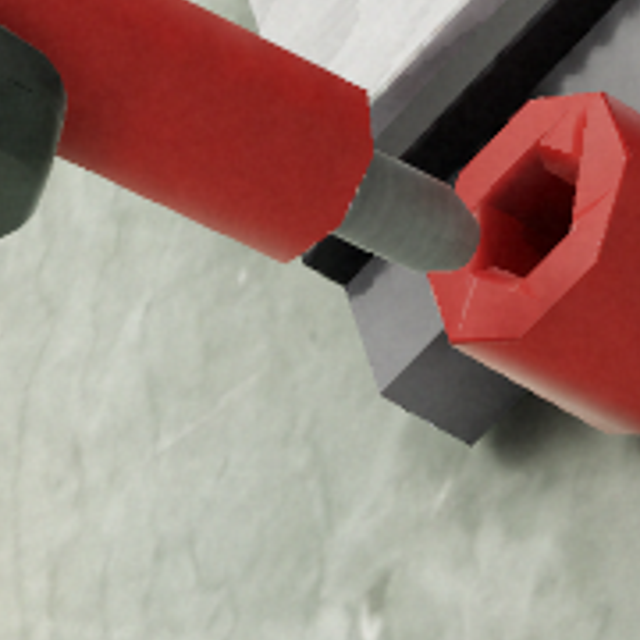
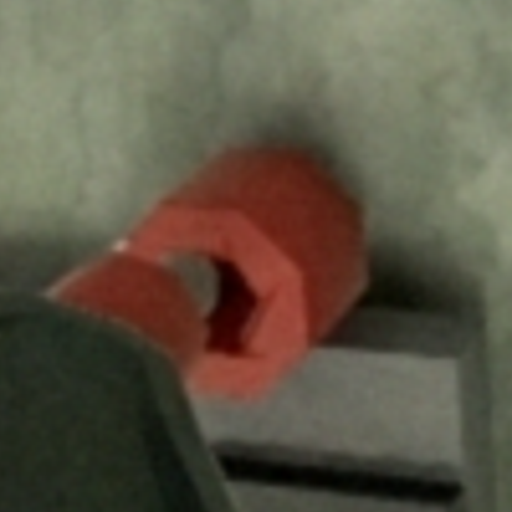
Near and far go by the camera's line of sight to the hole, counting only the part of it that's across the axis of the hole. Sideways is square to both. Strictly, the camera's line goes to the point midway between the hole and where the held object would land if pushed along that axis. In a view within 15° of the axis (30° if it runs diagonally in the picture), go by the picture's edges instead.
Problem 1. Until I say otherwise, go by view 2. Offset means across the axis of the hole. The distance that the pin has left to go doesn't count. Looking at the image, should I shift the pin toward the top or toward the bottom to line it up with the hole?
Shift it toward the bottom of the image.

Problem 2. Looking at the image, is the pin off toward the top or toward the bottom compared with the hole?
It's off toward the top of the image.

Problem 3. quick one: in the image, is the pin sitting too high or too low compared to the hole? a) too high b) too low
a

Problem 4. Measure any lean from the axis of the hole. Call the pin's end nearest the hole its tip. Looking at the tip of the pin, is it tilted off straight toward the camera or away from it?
Away

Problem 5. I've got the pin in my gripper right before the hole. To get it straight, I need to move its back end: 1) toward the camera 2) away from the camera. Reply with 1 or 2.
2

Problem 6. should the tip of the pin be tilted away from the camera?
no

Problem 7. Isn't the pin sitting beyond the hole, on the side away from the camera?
No

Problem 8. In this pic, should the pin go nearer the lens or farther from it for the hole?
Farther
